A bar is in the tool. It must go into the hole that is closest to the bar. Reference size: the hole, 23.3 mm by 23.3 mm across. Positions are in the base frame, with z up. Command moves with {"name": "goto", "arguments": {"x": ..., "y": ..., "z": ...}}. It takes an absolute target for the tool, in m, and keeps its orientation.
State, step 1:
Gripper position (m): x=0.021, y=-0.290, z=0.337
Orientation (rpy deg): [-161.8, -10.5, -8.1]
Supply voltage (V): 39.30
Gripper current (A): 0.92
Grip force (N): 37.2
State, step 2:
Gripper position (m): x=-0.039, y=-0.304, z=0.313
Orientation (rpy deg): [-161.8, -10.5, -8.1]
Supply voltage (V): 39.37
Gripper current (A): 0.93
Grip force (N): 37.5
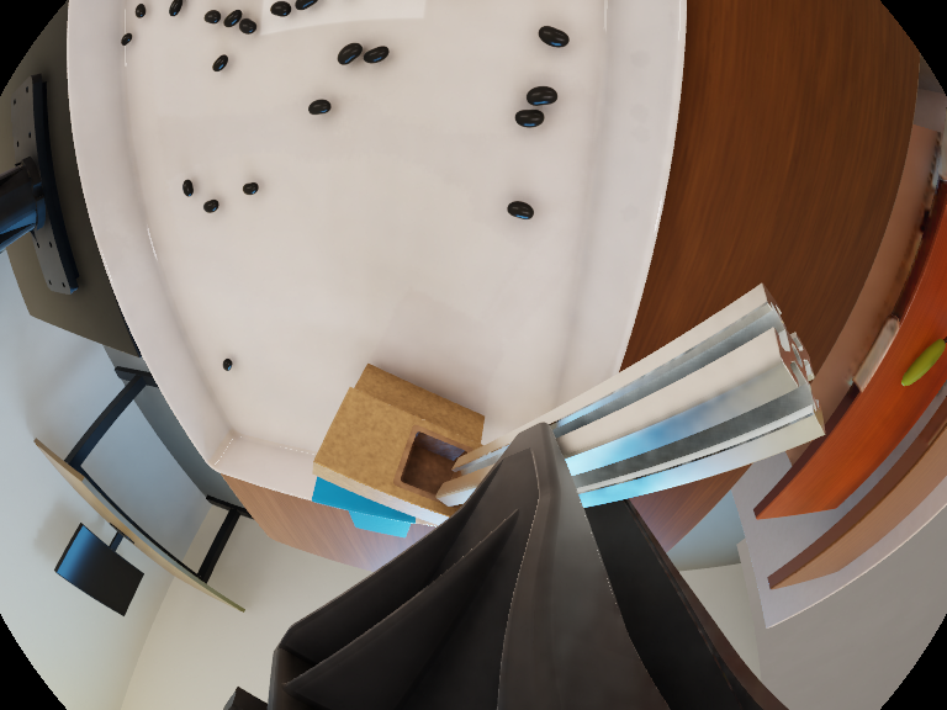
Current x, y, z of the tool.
x=-0.039, y=-0.304, z=0.313

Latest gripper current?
0.93 A

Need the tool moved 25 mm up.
{"name": "goto", "arguments": {"x": -0.039, "y": -0.304, "z": 0.338}}
